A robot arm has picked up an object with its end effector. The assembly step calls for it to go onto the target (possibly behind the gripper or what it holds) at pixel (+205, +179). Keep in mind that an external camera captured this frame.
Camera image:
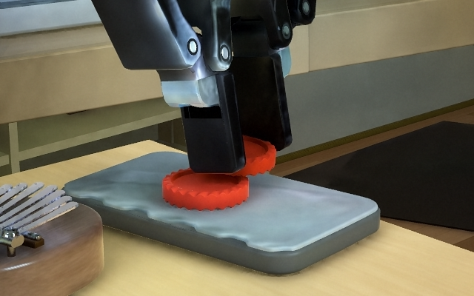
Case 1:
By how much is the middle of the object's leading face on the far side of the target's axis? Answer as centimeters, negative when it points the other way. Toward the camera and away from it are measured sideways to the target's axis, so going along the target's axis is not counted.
1.3

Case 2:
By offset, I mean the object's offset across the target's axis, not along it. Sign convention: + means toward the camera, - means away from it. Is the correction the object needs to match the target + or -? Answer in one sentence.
The correction is +.

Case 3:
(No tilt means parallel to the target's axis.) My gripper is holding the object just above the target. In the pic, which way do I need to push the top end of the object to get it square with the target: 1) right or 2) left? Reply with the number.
2

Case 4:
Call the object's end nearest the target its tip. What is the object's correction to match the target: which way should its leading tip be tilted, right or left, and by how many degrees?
Right, 4 degrees

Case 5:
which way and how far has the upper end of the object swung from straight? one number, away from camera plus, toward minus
-2°

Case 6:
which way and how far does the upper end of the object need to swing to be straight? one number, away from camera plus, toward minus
+2°

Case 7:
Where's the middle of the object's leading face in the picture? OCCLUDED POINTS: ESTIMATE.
(233, 162)

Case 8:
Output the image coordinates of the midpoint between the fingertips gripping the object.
(244, 161)

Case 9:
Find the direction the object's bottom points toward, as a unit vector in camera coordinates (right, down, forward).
[-0.07, 0.94, 0.33]

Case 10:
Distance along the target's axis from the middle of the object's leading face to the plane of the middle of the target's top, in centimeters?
0.2 cm

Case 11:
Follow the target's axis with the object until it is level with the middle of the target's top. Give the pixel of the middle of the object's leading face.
(233, 167)
